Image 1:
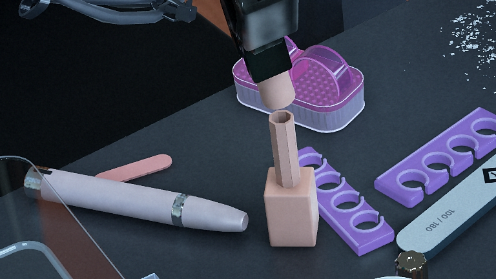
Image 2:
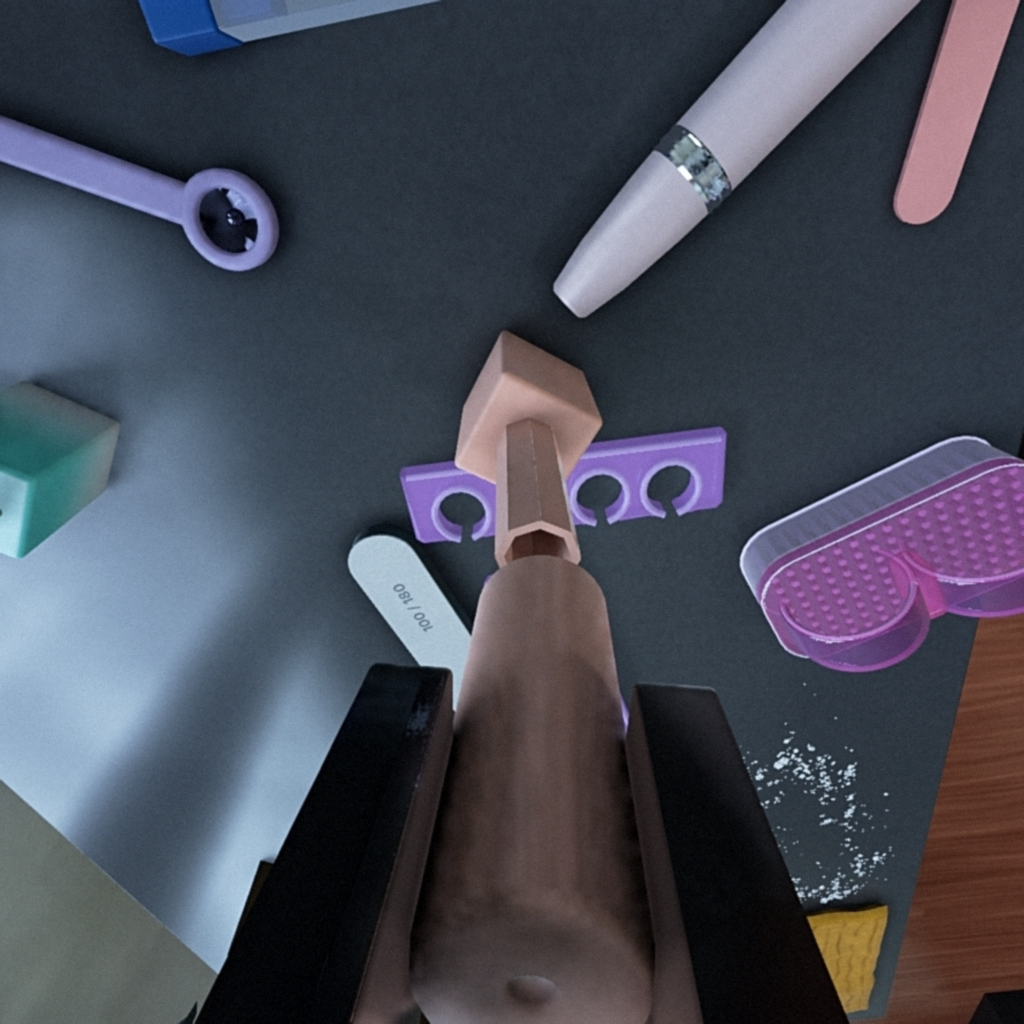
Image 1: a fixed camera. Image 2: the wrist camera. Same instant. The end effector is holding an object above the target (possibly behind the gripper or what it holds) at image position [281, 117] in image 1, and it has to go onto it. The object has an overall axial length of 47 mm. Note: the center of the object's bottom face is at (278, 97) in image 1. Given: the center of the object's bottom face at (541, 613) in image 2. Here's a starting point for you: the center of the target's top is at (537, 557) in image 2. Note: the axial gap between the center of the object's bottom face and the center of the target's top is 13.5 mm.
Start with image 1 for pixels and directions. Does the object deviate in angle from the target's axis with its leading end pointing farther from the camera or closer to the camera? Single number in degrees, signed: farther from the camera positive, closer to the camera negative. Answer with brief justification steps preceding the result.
If it were straight, the object would be seen about 54° from end-on
It's seen about 47° from end-on
Its tail end leans 54 - 47 = 7° closer to the camera, so its leading end points farther from the camera
Answer: 7
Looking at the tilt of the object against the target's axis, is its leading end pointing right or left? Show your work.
Leading end at (278, 97)
10 mm back along its center line: (274, 83)
If it were straight, that would be at (276, 81)
The difference has a component of 2.8 px left
At about 1.91 px/mm, that's 2.8 / 1.91 = 1.5 mm
Its tail end leans asin(1.5 / 10) = 9° that way, so its leading end points right
Answer: Right
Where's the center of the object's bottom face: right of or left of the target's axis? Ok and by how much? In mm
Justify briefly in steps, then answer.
Leading end at (278, 97), target at (281, 117)
Gap along the axis ≈ 13.5 mm
Pushed straight on, it lands at (281, 117)
Its miss has a component of 0.2 px right
Scale that way ≈ 1.88 px/mm
Offset = 0.2 / 1.88 = 0.1 mm
Answer: Right, 0.1 mm
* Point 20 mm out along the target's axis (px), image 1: (277, 87)
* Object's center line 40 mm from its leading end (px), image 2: (534, 887)
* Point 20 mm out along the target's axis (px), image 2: (546, 646)
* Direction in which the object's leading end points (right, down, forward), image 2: [0.06, -0.35, 0.93]
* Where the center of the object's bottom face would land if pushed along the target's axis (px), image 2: (536, 557)
